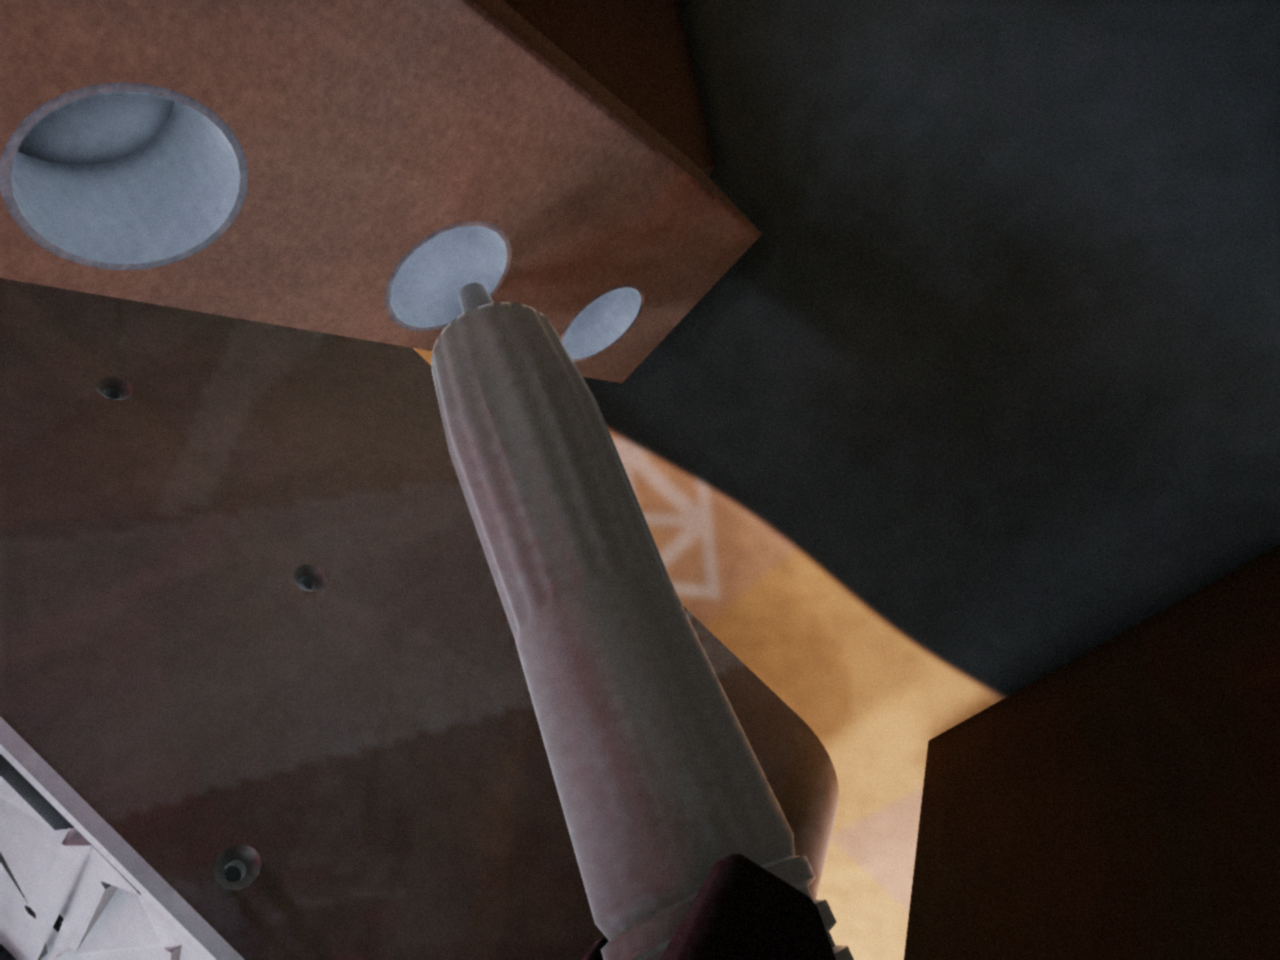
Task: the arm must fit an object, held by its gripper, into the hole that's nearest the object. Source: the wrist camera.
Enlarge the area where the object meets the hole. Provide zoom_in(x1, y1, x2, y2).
zoom_in(270, 60, 890, 680)
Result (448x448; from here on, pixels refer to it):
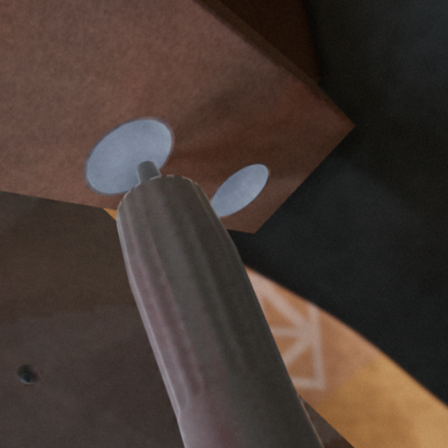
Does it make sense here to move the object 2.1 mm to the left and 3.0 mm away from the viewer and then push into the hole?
No. That move goes the wrong way. Swing the object's rear end 11° to the right and 16° away from the viewer, pivoting on its leading end. Move the object 2.1 mm to the left and 3.0 mm toward the viewer. Then slide it straight in.
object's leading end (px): (146, 169)
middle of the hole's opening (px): (130, 158)
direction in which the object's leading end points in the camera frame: [-0.36, -0.77, 0.53]
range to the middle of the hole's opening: 19.6 cm
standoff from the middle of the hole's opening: 5.2 mm
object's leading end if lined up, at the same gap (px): (138, 168)
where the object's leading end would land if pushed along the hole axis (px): (138, 159)
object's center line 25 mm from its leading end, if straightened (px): (187, 222)
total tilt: 20°
